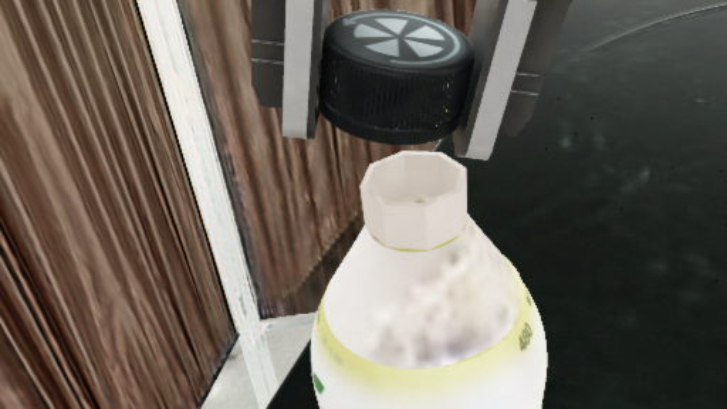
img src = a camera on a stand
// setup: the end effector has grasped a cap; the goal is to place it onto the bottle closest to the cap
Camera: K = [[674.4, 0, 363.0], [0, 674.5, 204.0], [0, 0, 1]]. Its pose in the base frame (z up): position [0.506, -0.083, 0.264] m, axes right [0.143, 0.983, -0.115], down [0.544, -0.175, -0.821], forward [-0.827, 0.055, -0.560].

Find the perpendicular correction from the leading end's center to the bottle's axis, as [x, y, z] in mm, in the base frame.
[-2.9, 4.4, 0.0]

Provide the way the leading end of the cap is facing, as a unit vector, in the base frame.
[-0.09, -0.21, -0.97]

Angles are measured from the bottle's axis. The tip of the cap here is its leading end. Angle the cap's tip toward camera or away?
toward

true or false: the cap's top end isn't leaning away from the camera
true

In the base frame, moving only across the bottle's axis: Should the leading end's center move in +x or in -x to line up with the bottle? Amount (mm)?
-x, 3 mm

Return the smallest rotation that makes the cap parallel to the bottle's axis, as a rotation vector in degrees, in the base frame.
[12, -5, 0]

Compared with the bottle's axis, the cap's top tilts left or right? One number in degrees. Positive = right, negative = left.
13

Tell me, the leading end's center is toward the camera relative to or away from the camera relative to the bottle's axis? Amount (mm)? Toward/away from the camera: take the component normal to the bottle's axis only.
Toward, 4 mm

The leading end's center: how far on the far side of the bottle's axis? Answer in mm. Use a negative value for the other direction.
-4

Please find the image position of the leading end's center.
(389, 106)

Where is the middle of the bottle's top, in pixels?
(413, 176)

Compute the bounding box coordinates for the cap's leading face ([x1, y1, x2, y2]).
[317, 72, 460, 145]

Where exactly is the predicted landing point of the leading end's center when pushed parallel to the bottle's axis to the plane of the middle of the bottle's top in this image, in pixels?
(397, 186)

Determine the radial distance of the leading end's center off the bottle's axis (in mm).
5 mm
